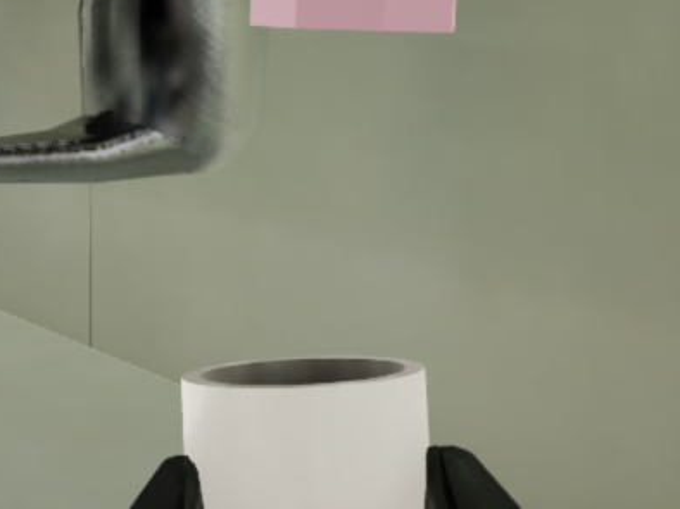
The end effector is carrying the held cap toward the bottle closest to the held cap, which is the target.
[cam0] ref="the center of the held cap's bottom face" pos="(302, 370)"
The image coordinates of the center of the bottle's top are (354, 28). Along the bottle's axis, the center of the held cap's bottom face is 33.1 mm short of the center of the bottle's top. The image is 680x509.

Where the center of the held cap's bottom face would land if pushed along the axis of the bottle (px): (314, 27)
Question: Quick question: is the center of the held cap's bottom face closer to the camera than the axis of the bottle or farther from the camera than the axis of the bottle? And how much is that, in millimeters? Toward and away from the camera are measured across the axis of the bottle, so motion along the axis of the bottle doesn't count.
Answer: Hard to tell from this view: probably between 20.0 mm closer and 7.0 mm farther. A closer look or another angle would help.
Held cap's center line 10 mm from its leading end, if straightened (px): (299, 467)
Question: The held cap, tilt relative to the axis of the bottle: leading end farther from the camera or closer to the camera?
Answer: Farther
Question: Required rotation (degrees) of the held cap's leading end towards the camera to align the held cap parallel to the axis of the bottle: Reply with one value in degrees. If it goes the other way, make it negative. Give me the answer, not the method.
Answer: 13
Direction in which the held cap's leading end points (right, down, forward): [-0.05, -1.00, 0.07]
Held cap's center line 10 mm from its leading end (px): (307, 474)
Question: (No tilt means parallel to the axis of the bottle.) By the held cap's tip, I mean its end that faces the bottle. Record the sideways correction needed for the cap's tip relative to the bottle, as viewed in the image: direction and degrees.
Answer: Right, 5°
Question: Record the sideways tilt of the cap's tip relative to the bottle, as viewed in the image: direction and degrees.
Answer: Left, 5°
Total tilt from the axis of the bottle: 14 deg
